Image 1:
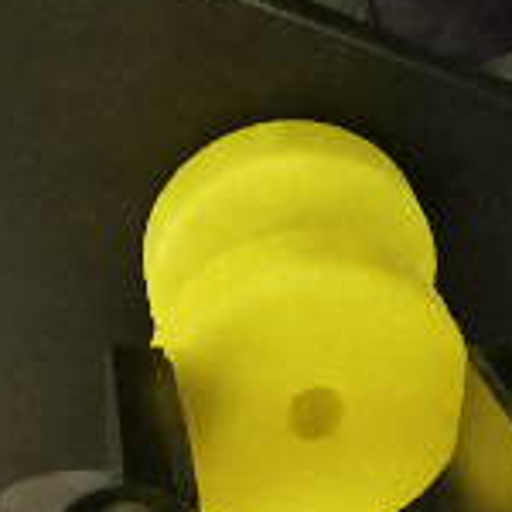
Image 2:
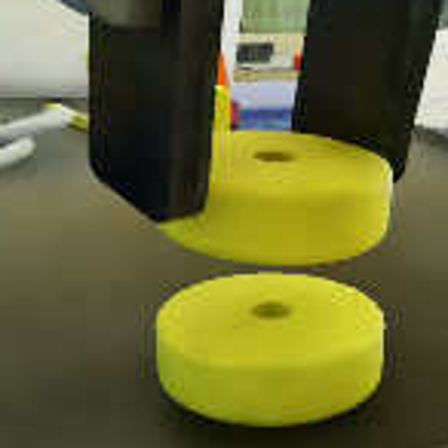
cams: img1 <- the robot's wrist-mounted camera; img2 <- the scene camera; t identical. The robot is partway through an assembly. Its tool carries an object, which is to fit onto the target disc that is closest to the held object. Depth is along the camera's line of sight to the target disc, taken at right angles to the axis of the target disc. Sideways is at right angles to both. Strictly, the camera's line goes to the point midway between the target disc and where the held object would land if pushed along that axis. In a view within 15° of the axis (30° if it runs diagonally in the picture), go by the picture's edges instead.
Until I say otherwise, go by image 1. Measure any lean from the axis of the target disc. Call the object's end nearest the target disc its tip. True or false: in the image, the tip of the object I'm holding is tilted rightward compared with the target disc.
False
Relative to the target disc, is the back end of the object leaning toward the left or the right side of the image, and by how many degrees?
Toward the right side, 2 degrees
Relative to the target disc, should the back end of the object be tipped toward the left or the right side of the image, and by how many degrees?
Toward the left side, 2 degrees
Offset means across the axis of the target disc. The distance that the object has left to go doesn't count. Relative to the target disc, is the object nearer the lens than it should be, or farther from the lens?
Farther
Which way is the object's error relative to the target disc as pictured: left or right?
Left
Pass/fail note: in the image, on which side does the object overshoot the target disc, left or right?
Left
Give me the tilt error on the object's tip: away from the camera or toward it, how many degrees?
Away from the camera, 4°
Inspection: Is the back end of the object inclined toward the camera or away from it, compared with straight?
The back end is inclined 4° toward the camera.
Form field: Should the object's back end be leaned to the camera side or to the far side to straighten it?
The back end should be leaned 4° to the far side.
